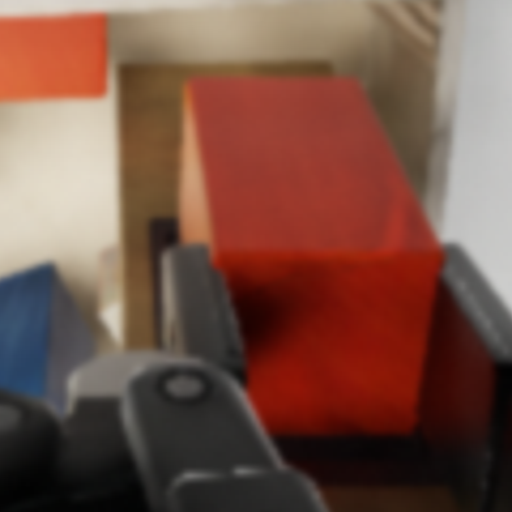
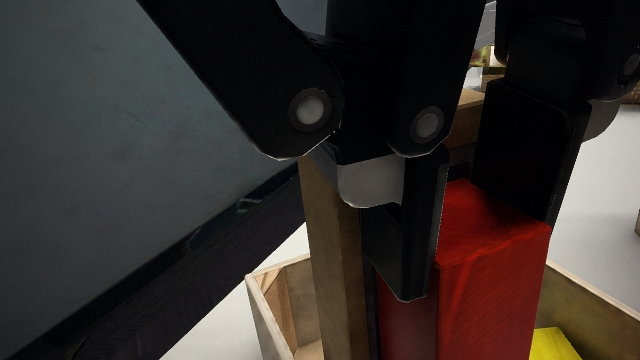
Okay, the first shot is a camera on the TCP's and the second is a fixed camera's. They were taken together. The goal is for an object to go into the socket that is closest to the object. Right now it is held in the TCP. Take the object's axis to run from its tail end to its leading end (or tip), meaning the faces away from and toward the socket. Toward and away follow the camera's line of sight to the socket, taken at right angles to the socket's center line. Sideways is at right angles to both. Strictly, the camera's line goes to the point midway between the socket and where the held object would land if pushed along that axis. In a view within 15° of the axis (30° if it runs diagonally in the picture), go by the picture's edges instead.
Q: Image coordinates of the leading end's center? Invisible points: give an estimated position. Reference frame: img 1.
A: (283, 320)
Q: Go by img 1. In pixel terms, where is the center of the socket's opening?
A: (277, 330)
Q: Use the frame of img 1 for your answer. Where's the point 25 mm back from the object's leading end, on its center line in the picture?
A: (296, 174)
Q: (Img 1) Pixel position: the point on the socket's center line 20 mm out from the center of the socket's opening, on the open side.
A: (284, 216)
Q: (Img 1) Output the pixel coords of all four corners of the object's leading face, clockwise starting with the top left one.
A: (178, 228), (343, 229), (418, 438), (204, 437)
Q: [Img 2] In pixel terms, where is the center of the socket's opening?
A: (420, 268)
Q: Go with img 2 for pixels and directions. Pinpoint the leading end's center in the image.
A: (418, 275)
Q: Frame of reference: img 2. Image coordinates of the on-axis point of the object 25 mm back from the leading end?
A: (478, 336)
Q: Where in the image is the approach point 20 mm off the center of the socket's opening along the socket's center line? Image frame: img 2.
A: (467, 312)
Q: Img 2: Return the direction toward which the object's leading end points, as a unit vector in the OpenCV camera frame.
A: [-0.36, -0.38, 0.85]
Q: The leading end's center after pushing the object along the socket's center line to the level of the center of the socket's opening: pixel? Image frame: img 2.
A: (417, 274)
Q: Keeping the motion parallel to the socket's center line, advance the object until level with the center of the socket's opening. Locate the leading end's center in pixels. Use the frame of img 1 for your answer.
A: (283, 324)
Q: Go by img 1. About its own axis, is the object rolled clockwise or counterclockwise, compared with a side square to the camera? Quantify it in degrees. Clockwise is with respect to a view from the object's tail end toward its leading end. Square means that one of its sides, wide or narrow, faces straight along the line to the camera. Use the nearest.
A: counterclockwise, 10.3 deg
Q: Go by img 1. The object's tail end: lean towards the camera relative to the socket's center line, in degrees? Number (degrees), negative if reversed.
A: -1.1
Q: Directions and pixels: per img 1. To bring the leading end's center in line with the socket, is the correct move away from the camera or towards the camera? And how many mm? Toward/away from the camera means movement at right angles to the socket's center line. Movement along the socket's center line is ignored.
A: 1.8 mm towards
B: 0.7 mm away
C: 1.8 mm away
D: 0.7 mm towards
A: A
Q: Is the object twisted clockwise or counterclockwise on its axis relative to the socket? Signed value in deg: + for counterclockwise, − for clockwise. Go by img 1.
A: 0.4
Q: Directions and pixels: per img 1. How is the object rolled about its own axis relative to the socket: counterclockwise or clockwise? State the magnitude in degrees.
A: counterclockwise, 0.4 deg
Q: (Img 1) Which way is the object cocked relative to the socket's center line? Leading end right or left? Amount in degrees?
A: left, 1.2 deg
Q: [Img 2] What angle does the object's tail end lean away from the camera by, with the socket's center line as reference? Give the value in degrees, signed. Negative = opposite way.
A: 0.0
